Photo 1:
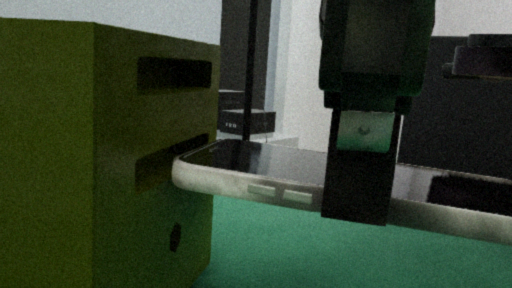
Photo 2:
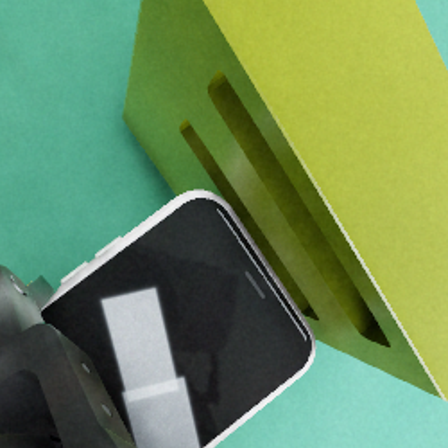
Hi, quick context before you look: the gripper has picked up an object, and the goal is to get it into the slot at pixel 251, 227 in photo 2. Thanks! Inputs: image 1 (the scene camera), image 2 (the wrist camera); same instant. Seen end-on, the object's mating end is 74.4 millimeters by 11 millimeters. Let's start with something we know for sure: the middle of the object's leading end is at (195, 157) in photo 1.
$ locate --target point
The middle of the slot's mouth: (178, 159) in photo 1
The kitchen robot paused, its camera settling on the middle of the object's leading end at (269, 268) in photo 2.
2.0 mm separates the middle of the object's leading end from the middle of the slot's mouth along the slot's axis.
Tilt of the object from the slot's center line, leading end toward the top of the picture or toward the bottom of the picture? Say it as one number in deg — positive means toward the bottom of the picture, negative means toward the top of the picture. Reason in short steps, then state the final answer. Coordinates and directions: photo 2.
Leading end at (269, 268)
50 mm back along its center line: (151, 359)
If it were straight, that would be at (152, 362)
The difference has a component of 2.6 px toward the top of the picture
At about 3.05 px/mm, that's 2.6 / 3.05 = 0.9 mm
Its tail end leans asin(0.9 / 50) = 1° that way, so its leading end points toward the bottom of the picture
Answer: 1
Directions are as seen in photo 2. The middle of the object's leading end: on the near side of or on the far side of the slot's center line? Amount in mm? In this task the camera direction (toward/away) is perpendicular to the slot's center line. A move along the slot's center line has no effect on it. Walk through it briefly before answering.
Photo 2: leading end at (269, 268), slot at (251, 227)
Photo 1: leading end at (195, 157), slot at (178, 159)
Let g be the gap along the axis, d the offset away from photo 2's camera, and s the offset downward in photo 2
s ≈ 14.2 mm
In photo 2 it looks 3.4 mm out along the axis: 0.95 g + 0.3 d - 0.02 s = 3.4
In photo 1 it looks -1.5 mm across the axis (down is positive): 0.89 d - 0.46 s = -1.5
Solving: g = 2.1 mm, d = 5.7 mm
Answer: 5.7 mm to the far side
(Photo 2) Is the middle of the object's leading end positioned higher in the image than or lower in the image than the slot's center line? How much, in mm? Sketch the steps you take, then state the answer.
Leading end at (269, 268), slot at (251, 227)
Gap along the axis ≈ 2.0 mm
Pushed straight in, it lands at (273, 264)
Its miss has a component of 42.8 px toward the bottom of the picture
Scale that way ≈ 3.01 px/mm
Offset = 42.8 / 3.01 = 14.2 mm
Answer: 14.2 mm lower
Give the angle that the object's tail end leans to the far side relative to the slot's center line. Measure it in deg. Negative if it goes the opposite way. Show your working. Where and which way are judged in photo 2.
If it were straight, the object would be seen about 74° from end-on
It's seen about 77° from end-on
Its tail end leans 77 - 74 = 3° to the far side, so its leading end points to the near side
Answer: 3
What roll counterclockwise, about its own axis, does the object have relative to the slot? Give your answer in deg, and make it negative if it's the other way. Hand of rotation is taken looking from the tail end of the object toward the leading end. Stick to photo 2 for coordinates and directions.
0
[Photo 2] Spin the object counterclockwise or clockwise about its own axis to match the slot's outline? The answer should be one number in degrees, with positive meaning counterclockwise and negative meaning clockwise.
0
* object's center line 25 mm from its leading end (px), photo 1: (249, 166)
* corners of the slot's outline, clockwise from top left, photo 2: (186, 116), (321, 322), (301, 314), (177, 129)
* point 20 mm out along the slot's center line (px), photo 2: (203, 265)
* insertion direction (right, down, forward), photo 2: [0.78, -0.61, 0.11]
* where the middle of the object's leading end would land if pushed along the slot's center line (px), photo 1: (191, 157)
